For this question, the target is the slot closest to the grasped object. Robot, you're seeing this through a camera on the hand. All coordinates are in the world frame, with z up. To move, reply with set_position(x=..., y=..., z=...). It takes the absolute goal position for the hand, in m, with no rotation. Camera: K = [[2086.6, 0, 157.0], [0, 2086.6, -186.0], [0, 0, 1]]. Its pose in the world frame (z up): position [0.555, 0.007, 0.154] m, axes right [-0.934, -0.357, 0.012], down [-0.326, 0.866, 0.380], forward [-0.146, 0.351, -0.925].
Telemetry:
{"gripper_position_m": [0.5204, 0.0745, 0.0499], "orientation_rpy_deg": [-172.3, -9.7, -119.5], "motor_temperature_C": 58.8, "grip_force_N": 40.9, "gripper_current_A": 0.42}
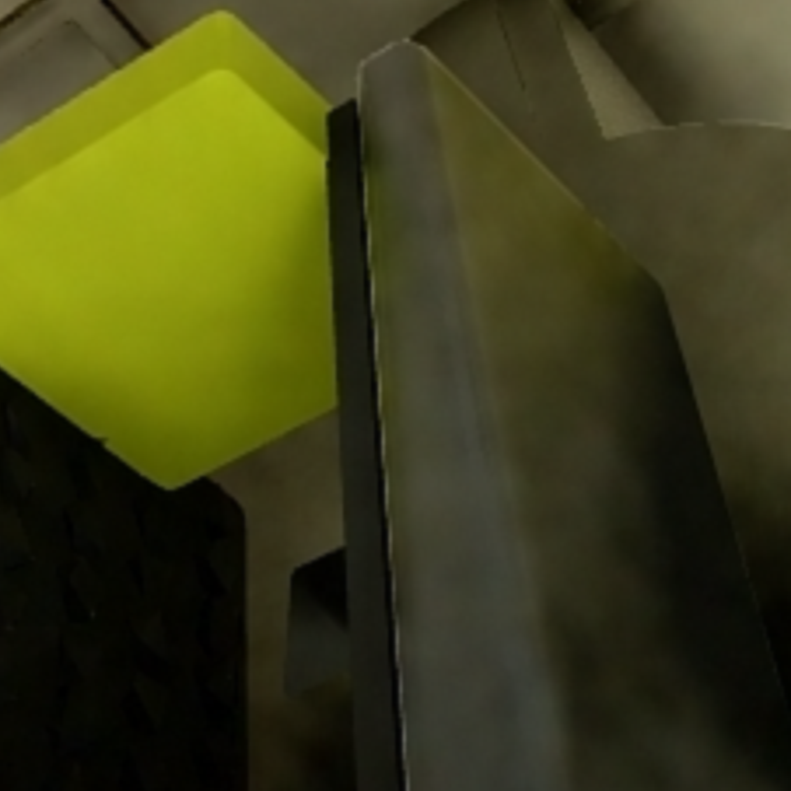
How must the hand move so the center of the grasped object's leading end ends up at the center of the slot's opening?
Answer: set_position(x=0.5067, y=0.0823, z=0.0503)
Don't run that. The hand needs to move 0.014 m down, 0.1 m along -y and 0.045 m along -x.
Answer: set_position(x=0.4754, y=-0.0255, z=0.0359)
